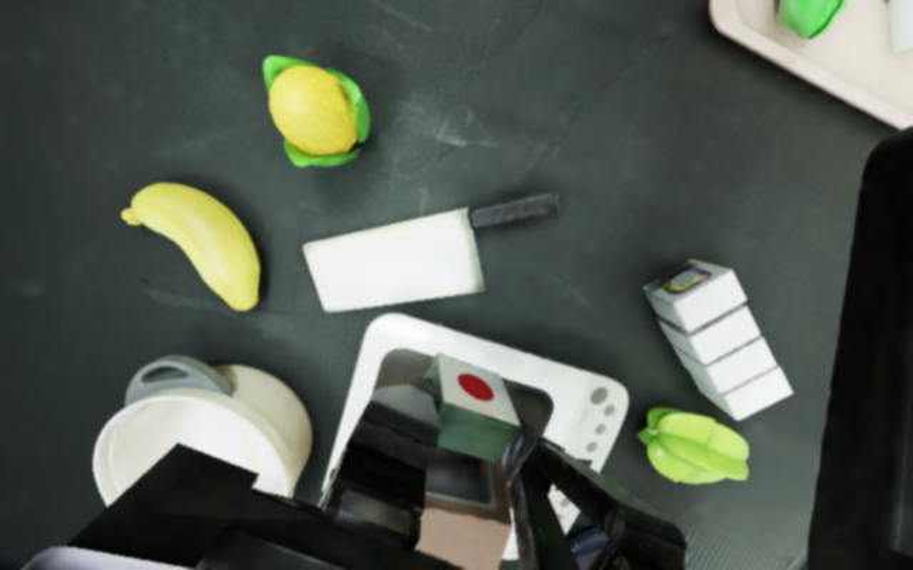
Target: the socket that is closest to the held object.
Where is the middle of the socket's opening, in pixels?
[452, 465]

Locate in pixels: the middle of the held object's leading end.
[454, 422]

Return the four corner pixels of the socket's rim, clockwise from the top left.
[420, 433], [485, 448], [491, 504], [411, 488]

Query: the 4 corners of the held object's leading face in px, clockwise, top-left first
[417, 385], [481, 407], [498, 465], [419, 442]

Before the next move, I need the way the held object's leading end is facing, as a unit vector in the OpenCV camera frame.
[-0.44, 0.86, 0.26]

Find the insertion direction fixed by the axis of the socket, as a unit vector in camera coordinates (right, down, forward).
[-0.24, 0.94, 0.23]

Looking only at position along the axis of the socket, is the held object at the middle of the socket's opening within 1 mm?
No

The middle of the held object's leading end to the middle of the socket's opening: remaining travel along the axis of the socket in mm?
30.6 mm

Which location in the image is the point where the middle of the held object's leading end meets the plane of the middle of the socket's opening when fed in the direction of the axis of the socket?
[440, 475]

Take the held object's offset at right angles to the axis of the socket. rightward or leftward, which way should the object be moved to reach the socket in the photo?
rightward

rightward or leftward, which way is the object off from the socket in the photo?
leftward

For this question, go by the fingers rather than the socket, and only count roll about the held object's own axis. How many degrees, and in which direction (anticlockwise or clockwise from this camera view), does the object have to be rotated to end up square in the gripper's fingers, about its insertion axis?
9°, clockwise

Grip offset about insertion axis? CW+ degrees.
-9°

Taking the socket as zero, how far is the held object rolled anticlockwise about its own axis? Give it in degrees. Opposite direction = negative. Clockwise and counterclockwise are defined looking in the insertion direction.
9

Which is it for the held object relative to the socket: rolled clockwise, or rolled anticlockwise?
Anticlockwise

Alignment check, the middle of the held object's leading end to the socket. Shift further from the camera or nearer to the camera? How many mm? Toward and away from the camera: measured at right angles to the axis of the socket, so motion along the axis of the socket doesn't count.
9.1 mm further

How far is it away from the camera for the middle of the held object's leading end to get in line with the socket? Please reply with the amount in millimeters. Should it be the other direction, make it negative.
9.1

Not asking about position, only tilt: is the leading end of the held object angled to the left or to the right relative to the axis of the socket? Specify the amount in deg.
13 degrees left

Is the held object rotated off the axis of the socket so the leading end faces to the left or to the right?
Left

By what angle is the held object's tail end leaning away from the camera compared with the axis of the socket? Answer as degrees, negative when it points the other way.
-1

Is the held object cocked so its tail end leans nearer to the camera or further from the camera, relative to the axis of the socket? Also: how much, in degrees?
1 degree nearer
